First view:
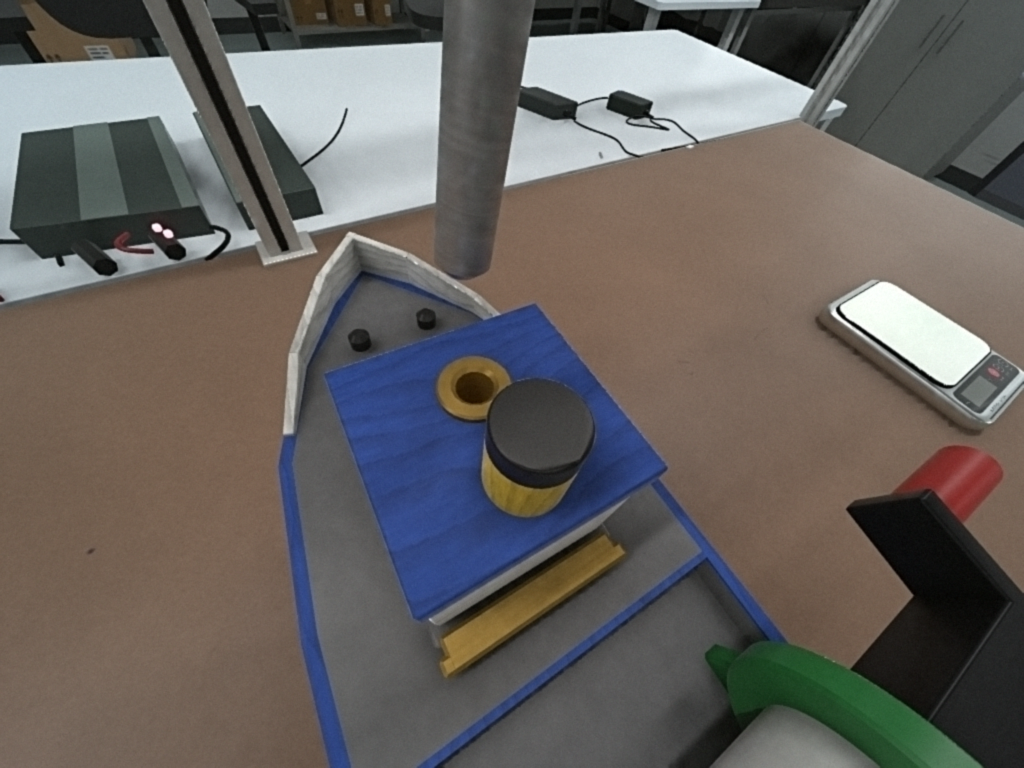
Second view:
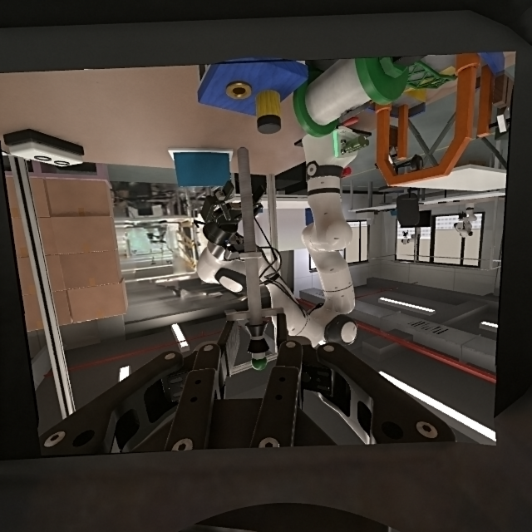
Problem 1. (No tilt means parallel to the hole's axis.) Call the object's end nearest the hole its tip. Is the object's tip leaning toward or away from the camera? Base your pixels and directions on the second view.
It's leaning away from the camera.
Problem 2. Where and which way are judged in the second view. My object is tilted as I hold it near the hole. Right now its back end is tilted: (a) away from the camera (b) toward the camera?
b
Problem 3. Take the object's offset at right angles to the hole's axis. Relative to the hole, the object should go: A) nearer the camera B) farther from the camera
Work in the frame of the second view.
A
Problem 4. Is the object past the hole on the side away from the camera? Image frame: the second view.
Yes
